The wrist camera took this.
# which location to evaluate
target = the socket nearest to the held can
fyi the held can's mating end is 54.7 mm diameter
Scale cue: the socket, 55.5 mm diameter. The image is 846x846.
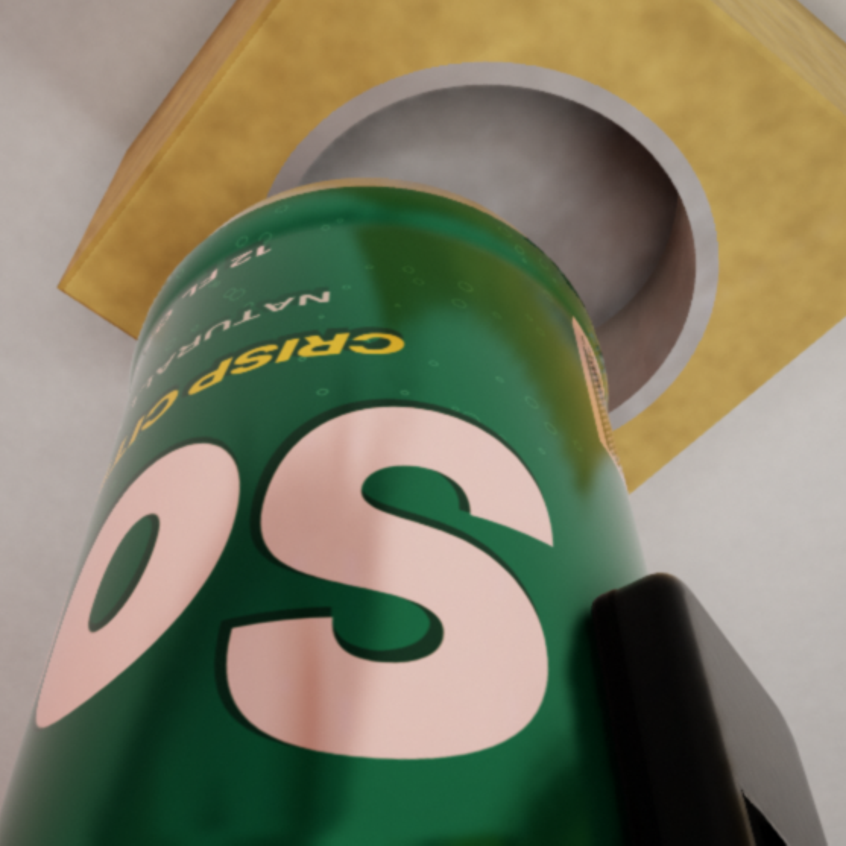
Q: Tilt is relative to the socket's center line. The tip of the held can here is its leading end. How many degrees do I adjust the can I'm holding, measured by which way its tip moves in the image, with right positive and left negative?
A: 4°

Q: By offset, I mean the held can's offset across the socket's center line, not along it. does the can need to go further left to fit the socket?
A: no
